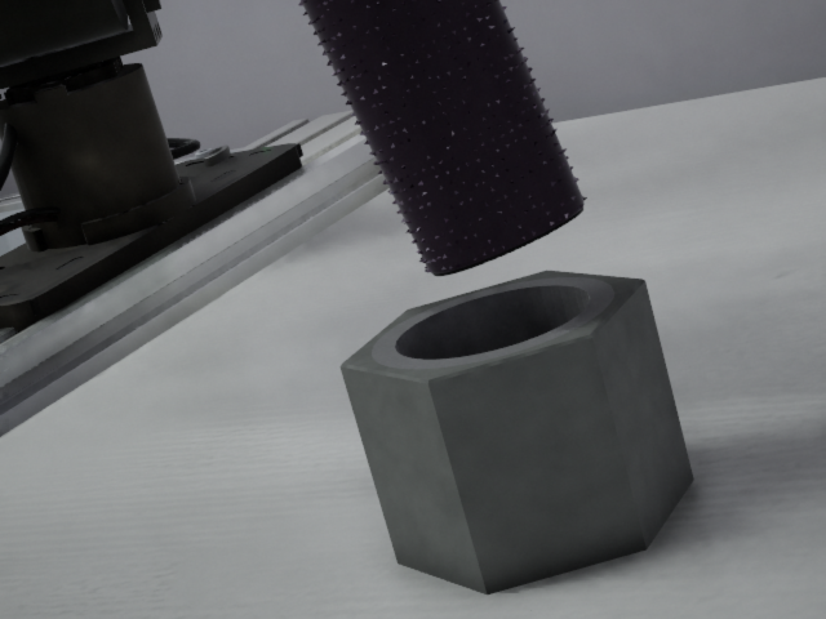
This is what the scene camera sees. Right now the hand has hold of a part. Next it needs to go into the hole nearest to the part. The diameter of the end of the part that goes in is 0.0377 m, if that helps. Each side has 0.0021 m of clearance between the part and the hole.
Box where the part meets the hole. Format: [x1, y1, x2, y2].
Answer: [260, 0, 750, 490]
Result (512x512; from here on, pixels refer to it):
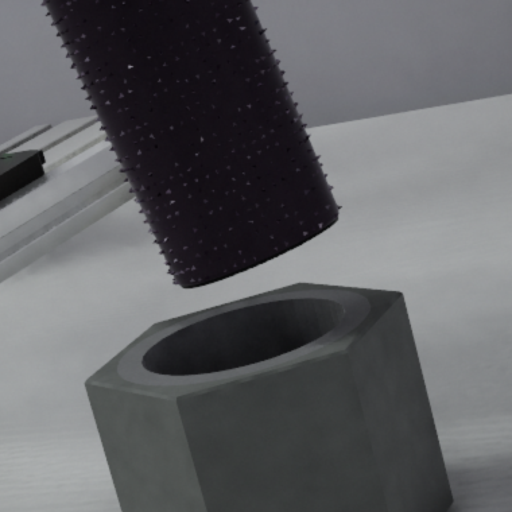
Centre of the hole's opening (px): (242, 335)
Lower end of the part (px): (260, 252)
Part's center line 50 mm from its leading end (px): (155, 18)
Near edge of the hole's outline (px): (249, 364)
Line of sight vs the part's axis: 83°

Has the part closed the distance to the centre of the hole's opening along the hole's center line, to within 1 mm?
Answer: No
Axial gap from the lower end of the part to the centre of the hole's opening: 15.8 mm
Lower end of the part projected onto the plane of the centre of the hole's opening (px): (280, 327)

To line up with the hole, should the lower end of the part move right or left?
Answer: Left

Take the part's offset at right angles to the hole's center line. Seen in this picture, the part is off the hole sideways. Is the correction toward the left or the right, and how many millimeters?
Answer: Toward the left, 7.6 mm

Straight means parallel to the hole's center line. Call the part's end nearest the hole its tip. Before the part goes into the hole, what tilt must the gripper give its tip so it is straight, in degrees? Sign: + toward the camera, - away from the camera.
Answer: -6°

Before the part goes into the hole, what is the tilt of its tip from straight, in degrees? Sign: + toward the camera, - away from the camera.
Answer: +6°

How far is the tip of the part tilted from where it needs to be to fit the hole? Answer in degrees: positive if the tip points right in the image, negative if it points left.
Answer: +9°

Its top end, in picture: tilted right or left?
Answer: left
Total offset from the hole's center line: 7.7 mm
